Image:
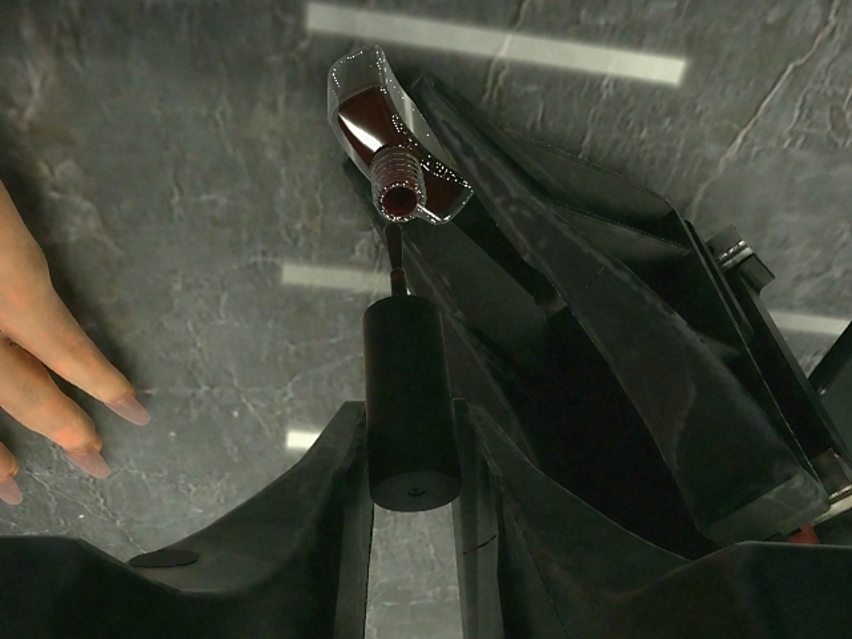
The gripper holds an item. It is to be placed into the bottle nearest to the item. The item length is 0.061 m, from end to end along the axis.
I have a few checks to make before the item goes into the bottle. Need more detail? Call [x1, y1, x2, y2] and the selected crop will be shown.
[300, 140, 510, 350]
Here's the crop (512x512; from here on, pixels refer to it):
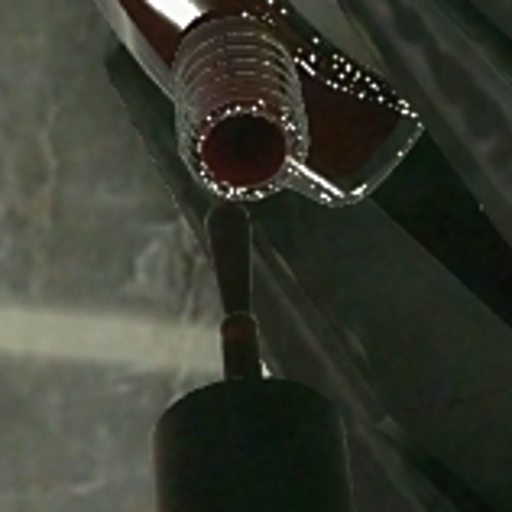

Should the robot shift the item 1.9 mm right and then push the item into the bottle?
No. Swing the item's rear end 10.2° toward the camera, pivoting on its leading end. Then make that move, and slide it straight in.
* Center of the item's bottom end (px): [227, 212]
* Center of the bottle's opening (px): [244, 150]
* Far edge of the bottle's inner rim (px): [246, 185]
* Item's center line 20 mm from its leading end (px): [242, 389]
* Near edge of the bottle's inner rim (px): [242, 115]
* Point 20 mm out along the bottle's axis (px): [254, 283]
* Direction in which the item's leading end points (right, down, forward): [-0.09, -0.78, 0.62]
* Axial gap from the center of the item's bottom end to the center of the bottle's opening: 9.3 mm
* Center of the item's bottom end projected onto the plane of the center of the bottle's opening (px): [224, 154]
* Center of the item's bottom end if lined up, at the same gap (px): [248, 209]
